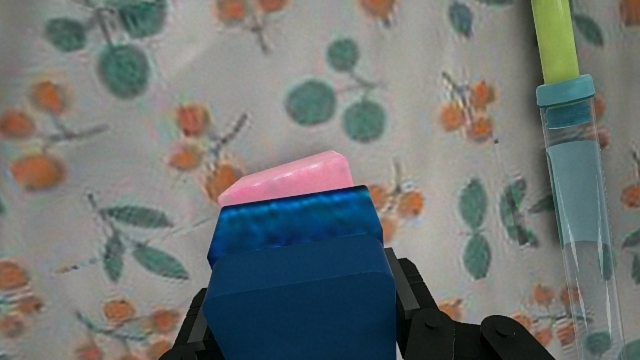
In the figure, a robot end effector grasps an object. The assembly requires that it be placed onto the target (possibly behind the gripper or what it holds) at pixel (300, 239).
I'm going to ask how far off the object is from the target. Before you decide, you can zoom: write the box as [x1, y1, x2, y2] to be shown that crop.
[210, 90, 480, 360]
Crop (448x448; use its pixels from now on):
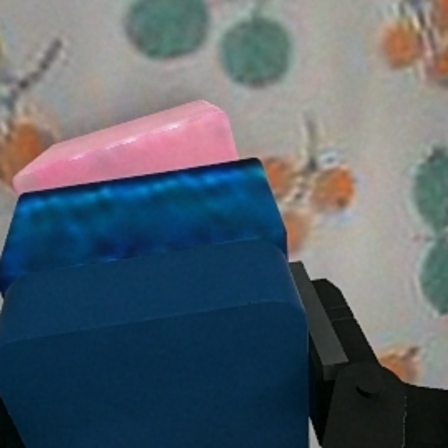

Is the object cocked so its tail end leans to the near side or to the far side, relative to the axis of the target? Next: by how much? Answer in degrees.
Far side, 21.4°

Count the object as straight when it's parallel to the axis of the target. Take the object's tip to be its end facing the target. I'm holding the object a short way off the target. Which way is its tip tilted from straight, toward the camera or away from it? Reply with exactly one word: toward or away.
toward

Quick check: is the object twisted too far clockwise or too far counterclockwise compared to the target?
clockwise

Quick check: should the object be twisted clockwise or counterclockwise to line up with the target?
counterclockwise

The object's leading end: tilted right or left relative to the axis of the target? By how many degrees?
Left, 1.1°

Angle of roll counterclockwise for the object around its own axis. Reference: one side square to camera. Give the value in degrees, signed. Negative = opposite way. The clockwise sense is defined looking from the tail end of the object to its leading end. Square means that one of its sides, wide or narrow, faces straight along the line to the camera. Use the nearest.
6.0
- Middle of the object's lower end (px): (157, 261)
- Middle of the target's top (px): (150, 247)
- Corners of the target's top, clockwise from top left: (6, 177), (225, 110), (283, 312), (79, 376)
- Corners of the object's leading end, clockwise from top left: (17, 190), (260, 153), (271, 319), (74, 350)
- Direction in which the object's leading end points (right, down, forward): [-0.08, -0.50, 0.86]
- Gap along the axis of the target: 15.1 mm
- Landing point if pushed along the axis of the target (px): (157, 244)
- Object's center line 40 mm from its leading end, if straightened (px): (160, 328)
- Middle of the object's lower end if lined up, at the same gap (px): (150, 265)
